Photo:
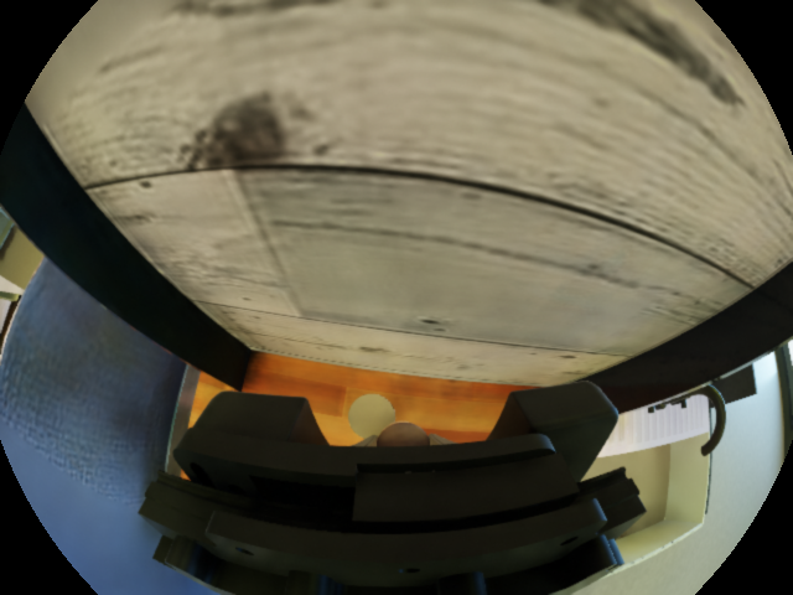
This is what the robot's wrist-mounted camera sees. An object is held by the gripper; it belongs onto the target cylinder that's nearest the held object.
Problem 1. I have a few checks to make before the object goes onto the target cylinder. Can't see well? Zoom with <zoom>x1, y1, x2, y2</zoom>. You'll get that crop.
<zoom>320, 390, 480, 550</zoom>
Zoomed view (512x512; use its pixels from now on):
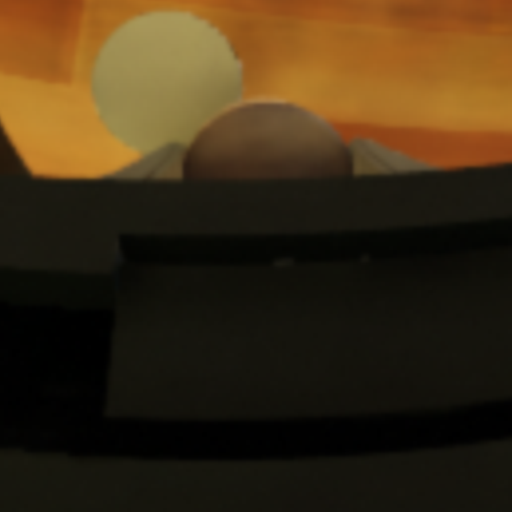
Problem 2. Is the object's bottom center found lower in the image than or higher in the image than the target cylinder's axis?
Lower
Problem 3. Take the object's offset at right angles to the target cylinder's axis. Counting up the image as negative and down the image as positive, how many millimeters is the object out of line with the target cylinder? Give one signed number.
+17.0 mm
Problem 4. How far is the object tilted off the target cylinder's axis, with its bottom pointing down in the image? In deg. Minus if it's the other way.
-3
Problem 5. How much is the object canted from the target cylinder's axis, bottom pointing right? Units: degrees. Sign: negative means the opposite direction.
2
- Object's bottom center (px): (262, 170)
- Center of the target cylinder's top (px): (166, 83)
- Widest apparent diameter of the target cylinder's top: 153 px
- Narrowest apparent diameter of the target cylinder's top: 148 px
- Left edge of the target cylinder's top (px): (90, 81)
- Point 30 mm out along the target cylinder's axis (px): (161, 75)
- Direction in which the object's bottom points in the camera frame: [-0.02, 0.39, 0.92]
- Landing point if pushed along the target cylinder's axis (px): (261, 170)
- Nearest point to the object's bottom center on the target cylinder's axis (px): (166, 83)
